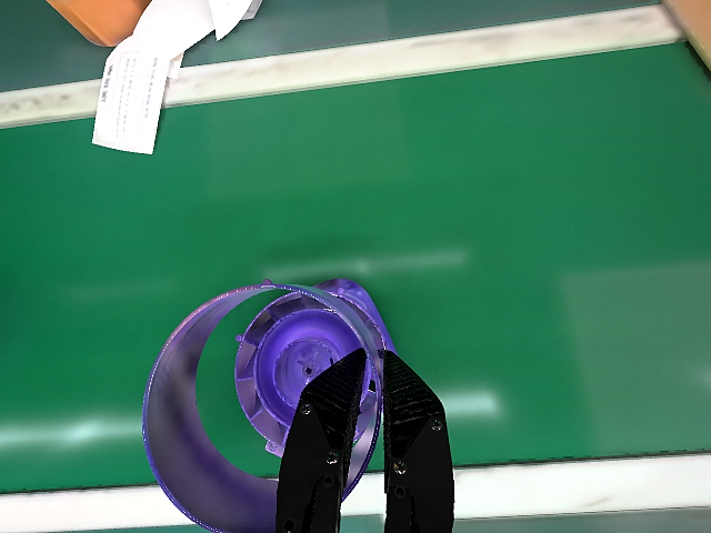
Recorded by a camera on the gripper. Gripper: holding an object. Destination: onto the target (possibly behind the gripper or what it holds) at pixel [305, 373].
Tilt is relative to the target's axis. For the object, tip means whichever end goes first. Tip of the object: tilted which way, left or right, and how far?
4.0° to the left

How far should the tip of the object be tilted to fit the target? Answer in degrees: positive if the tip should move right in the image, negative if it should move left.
+4.0°

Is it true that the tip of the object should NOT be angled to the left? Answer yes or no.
yes

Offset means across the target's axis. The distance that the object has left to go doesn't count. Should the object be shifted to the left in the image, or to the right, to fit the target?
It should be shifted to the right.
